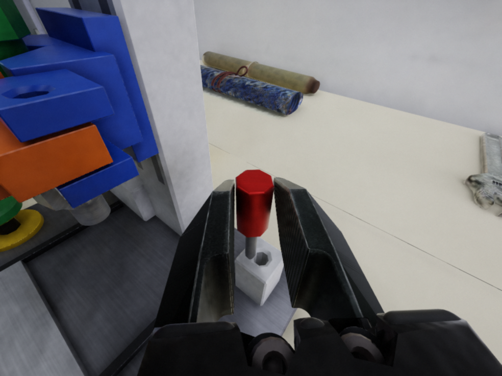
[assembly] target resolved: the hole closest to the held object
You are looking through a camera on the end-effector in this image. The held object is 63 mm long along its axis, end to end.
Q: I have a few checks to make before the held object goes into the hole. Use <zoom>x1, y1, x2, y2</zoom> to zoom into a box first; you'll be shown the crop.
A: <zoom>190, 190, 290, 290</zoom>
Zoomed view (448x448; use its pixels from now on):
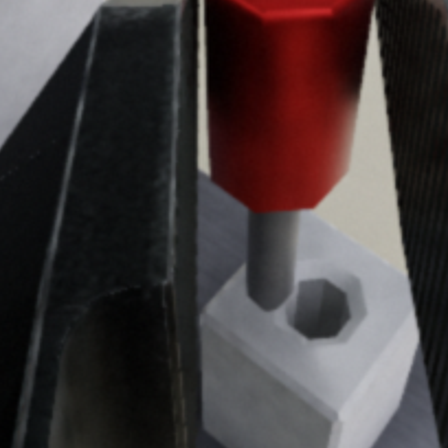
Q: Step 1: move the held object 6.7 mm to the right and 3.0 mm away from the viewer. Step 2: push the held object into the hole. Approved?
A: Yes. It's already straight, so go ahead.
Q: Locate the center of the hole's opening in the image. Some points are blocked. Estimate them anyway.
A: (317, 300)
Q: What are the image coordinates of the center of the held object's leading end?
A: (268, 303)
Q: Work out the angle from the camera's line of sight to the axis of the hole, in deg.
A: 29.6°
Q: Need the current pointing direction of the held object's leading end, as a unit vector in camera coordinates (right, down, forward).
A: [-0.03, 0.72, 0.69]
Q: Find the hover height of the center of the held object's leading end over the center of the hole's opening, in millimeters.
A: 2.9 mm
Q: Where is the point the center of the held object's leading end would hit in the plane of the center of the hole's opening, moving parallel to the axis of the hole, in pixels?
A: (267, 314)
